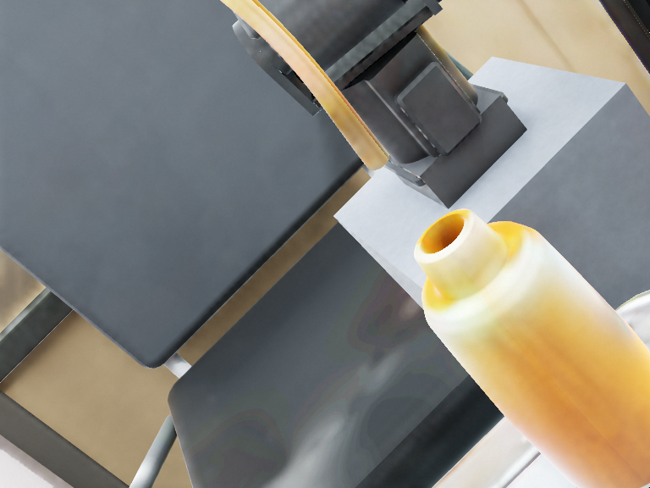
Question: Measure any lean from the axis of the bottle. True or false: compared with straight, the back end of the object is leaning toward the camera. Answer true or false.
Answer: true
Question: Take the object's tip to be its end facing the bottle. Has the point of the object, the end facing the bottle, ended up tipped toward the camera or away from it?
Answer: Away from it
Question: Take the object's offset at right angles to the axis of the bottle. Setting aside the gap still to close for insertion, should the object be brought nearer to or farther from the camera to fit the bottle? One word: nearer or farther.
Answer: nearer
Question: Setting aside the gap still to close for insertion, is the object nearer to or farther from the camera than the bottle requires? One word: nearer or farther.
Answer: farther
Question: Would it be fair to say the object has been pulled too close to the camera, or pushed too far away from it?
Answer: pushed
